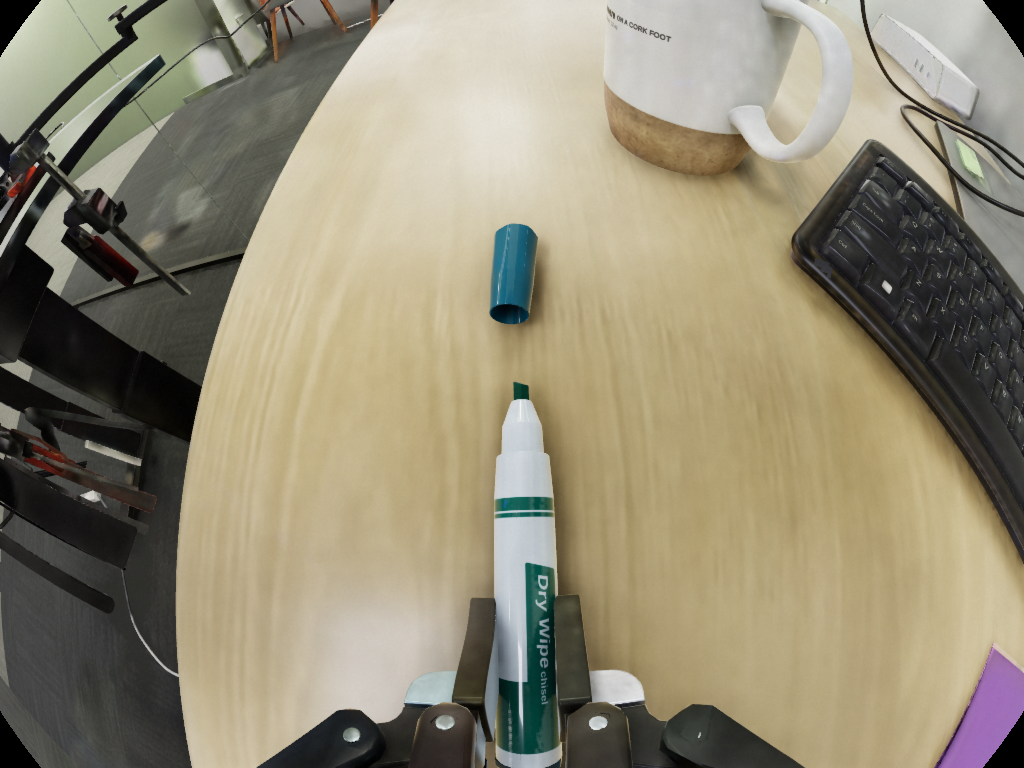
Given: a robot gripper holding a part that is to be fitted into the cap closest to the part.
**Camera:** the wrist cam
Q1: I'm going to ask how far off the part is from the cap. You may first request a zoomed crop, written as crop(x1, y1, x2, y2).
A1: crop(410, 270, 630, 490)
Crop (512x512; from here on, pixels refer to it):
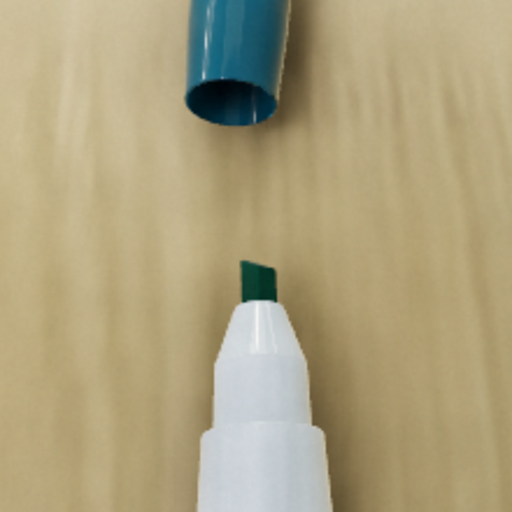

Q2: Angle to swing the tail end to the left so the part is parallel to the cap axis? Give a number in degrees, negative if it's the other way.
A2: +5.1

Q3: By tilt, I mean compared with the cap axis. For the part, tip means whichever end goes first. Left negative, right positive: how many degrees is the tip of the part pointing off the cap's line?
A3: -5.1°

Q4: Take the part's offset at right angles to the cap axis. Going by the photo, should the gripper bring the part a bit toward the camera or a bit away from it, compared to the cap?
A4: A bit away from the camera, 2.1 mm.

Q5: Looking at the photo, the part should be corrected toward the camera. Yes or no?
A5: No

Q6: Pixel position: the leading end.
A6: (254, 257)

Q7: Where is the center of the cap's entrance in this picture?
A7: (230, 103)

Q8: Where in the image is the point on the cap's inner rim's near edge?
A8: (231, 79)

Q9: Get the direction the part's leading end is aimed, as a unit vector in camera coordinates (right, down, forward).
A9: [-0.02, -0.93, 0.37]

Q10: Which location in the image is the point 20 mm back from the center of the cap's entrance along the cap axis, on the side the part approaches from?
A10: (220, 225)

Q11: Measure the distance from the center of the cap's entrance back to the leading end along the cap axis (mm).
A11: 25.3

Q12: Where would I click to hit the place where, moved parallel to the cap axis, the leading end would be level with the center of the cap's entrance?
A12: (265, 98)
